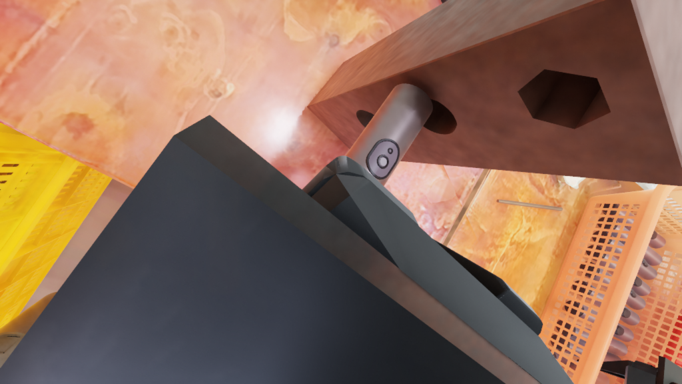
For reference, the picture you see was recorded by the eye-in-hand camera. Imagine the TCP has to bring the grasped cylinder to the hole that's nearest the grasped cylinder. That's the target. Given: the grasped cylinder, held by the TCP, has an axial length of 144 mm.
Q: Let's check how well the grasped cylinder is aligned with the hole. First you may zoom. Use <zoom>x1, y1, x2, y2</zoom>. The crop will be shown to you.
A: <zoom>310, 0, 530, 220</zoom>
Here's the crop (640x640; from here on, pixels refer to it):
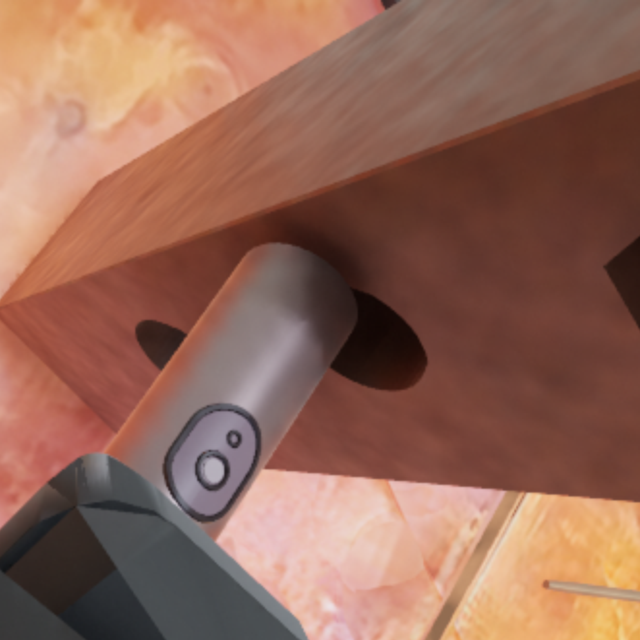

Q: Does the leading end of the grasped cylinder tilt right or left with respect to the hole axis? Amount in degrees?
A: left, 3 degrees

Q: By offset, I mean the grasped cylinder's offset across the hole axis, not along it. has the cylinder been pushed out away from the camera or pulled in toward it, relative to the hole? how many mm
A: pulled in toward the camera, 8.5 mm

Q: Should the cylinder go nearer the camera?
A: No

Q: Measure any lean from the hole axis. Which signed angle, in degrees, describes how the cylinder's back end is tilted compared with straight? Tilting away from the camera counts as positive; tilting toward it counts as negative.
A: -6°

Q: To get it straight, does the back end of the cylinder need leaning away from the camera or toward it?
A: Away from the camera
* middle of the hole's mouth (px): (355, 338)
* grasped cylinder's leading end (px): (296, 295)
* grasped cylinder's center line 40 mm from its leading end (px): (175, 473)
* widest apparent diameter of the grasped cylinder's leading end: 131 px
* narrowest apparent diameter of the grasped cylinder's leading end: 84 px
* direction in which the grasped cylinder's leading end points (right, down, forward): [0.55, -0.79, 0.26]
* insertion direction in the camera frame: [0.60, -0.79, 0.15]
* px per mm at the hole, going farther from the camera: 3.0
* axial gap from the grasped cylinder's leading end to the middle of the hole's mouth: 4.8 mm
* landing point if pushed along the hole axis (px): (312, 275)
